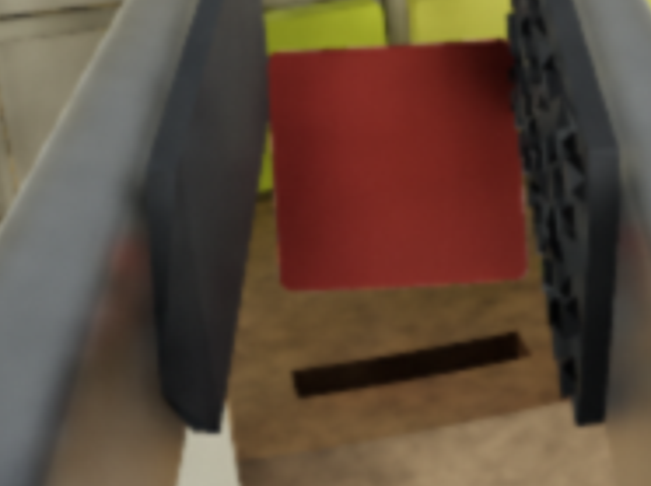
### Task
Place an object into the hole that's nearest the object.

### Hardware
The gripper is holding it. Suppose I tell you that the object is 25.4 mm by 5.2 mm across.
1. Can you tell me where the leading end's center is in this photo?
(404, 283)

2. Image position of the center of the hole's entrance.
(411, 365)

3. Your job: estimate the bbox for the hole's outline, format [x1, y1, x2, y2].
[290, 331, 532, 398]

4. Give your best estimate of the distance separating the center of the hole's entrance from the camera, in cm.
14.2 cm

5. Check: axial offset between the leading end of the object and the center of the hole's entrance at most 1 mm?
No

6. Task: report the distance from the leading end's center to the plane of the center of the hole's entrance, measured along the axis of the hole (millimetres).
13.0

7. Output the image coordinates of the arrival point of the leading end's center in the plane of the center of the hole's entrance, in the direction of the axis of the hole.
(414, 383)

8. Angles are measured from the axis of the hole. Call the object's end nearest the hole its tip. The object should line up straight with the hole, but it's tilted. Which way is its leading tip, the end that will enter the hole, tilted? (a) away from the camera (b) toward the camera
b

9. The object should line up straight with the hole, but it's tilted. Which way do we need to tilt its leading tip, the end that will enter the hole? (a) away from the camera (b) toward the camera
a

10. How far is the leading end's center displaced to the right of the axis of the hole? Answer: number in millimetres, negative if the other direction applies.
0.2

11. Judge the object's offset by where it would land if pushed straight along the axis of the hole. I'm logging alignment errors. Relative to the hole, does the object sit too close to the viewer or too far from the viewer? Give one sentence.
It sits too close to the viewer.

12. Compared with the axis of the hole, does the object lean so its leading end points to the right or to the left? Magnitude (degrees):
1° left

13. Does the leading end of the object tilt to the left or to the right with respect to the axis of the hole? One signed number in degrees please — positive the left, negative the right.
1

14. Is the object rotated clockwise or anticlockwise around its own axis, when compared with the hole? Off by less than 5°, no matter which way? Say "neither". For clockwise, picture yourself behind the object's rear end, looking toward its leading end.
Clockwise

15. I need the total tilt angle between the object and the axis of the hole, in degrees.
18
